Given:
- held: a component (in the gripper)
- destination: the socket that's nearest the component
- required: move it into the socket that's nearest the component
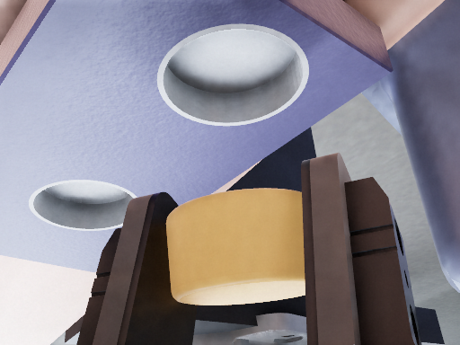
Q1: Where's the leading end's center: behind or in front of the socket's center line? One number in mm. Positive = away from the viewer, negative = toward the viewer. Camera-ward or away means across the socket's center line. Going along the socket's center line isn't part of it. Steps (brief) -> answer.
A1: Leading end at (243, 212), socket at (233, 81)
Gap along the axis ≈ 33.7 mm
Pushed straight in, it lands at (230, 82)
Its miss has a component of 1.5 px away from the viewer
Scale that way ≈ 2.83 px/mm
Offset = 1.5 / 2.83 = 0.5 mm
Answer: 0.5

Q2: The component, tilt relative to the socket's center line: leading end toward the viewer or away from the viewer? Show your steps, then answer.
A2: Leading end at (243, 212)
10 mm back along its center line: (248, 261)
If it were straight, that would be at (247, 258)
The difference has a component of 3.4 px away from the viewer
At about 1.92 px/mm, that's 3.4 / 1.92 = 1.8 mm
Its back end leans asin(1.8 / 10) = 10° that way, so its leading end points toward the viewer
Answer: Toward

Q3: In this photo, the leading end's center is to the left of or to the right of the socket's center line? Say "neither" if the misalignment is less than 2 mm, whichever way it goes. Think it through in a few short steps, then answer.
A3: Leading end at (243, 212), socket at (233, 81)
Gap along the axis ≈ 33.7 mm
Pushed straight in, it lands at (230, 82)
Its miss has a component of 2.7 px to the left
Scale that way ≈ 4.3 px/mm
Offset = 2.7 / 4.3 = 0.6 mm
Answer: neither

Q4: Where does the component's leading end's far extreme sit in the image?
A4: (245, 231)

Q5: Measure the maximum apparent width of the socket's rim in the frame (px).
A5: 140

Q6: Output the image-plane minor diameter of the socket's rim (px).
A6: 93

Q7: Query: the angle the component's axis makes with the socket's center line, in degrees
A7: 10
